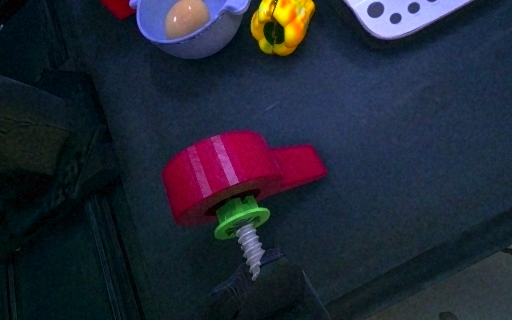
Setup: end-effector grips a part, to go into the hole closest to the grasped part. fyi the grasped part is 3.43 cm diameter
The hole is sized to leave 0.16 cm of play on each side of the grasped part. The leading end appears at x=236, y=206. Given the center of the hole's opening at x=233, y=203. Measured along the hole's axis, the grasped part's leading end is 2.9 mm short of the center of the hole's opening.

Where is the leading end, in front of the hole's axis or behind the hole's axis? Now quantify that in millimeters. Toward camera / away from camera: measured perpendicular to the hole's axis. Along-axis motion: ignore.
Can't tell exactly from this view: somewhere between 10 mm in front and 2 mm behind. I'd look again from closer, or from another side.
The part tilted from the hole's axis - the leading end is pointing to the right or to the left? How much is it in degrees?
0.7° right
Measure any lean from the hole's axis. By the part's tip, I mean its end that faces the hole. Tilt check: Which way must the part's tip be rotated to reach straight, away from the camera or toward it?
The tip must be rotated 10.2° toward the camera.
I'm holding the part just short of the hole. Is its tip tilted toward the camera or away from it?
Away from the camera.
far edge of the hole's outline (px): x=235, y=208
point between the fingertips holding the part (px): x=262, y=260
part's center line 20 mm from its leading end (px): x=248, y=237
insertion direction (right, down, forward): [-0.40, -0.85, 0.34]
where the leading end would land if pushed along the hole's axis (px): x=234, y=202
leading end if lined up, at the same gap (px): x=235, y=207
